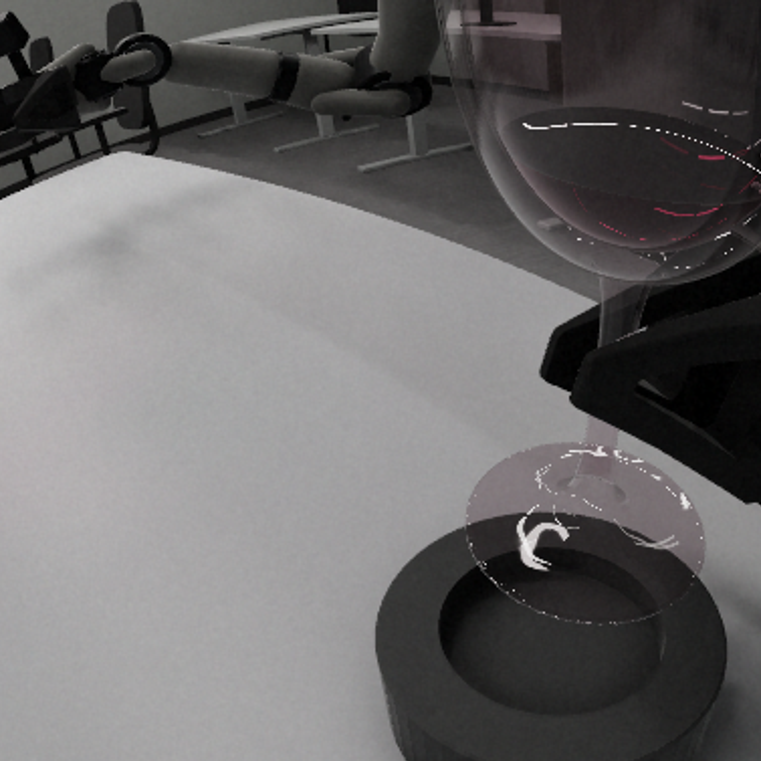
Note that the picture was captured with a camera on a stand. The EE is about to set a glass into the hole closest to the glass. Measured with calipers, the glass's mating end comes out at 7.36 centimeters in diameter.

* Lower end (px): (585, 529)
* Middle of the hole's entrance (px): (552, 623)
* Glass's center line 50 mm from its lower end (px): (607, 401)
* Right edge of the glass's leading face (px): (702, 547)
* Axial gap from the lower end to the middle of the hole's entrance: 32.4 mm
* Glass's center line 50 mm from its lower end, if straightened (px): (595, 388)
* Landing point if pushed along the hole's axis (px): (579, 603)
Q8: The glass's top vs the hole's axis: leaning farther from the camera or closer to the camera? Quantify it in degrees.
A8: Closer, 6°
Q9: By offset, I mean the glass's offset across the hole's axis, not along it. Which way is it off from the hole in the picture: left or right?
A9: Right
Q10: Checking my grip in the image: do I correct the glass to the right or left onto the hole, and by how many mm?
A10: Left, 8.3 mm
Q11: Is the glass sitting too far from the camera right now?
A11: Yes
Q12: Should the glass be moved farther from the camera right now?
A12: No
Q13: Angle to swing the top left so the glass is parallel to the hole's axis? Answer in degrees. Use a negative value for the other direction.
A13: 4
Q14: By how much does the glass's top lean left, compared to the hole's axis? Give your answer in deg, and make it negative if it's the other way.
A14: -4
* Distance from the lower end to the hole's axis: 13.1 mm
